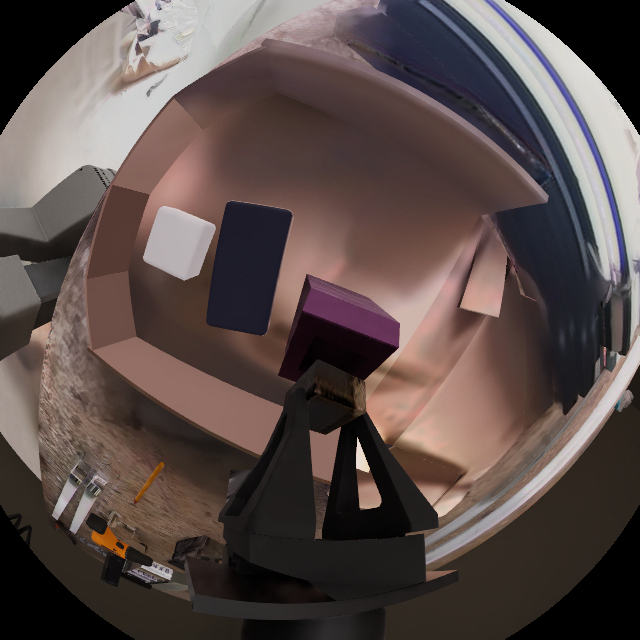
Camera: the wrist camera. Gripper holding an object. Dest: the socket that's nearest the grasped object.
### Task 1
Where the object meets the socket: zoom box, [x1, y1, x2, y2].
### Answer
[280, 300, 430, 450]
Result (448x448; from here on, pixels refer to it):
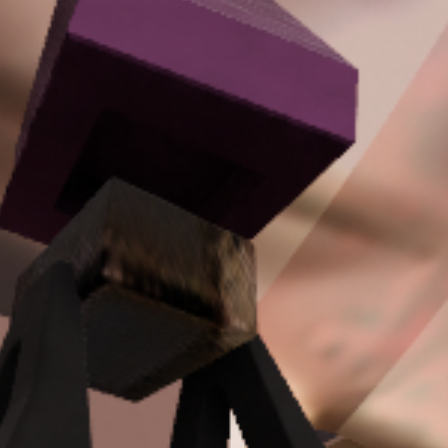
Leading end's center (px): [129, 260]
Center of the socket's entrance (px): [149, 194]
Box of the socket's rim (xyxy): [48, 106, 273, 259]
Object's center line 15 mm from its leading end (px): [122, 327]
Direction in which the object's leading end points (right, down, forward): [0.10, -0.68, 0.73]
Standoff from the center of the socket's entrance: 16.1 mm
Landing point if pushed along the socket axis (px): [146, 192]
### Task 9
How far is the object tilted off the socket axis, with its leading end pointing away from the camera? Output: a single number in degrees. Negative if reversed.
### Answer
7
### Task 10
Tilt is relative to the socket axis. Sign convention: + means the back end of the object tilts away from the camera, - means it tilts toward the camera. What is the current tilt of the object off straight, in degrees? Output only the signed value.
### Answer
-7
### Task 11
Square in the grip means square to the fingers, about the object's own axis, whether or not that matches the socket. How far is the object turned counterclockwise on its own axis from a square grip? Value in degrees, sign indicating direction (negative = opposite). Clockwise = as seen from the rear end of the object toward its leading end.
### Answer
0
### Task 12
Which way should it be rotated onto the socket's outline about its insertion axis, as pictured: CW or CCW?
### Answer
CCW
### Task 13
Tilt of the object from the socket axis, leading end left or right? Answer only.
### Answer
Left
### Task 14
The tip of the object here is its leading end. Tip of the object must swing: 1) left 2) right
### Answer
2
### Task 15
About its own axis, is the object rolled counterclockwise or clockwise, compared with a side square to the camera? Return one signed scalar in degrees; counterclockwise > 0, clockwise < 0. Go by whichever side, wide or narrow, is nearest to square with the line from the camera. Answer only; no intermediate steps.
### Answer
-26
